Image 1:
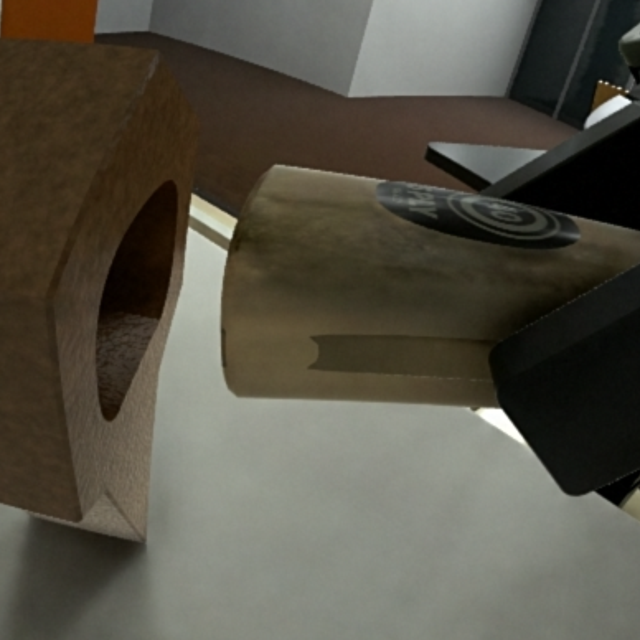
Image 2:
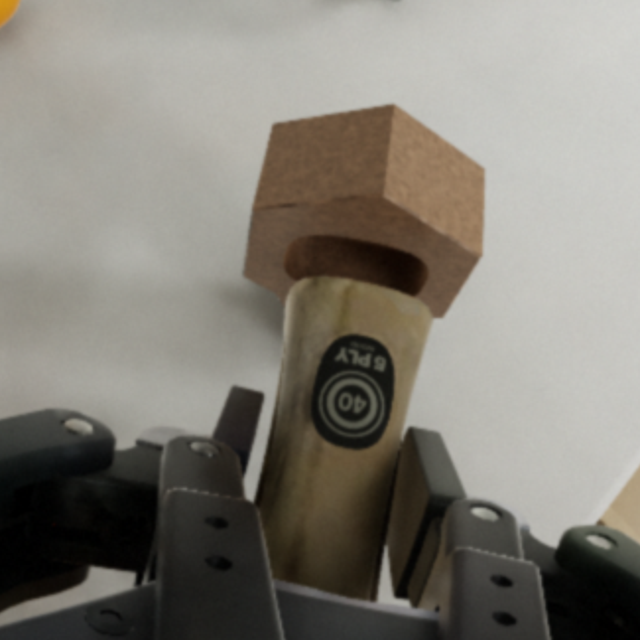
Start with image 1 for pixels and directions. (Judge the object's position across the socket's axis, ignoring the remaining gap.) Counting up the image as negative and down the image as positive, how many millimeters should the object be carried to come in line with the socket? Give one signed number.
+5.2 mm
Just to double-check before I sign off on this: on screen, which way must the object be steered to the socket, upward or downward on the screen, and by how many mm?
Downward, 5.2 mm
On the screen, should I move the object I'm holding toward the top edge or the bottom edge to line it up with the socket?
bottom
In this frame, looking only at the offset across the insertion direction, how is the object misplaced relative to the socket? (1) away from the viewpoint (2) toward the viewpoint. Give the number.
2
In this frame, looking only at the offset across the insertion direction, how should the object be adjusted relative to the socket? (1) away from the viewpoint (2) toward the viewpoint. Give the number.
1
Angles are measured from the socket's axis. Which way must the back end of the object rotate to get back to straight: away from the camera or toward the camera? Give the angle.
Away from the camera, 7°
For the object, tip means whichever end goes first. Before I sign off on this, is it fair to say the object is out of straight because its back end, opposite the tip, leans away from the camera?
No
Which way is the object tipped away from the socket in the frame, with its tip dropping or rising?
dropping
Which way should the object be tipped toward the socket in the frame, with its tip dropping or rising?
rising
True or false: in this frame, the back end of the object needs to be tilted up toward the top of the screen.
False
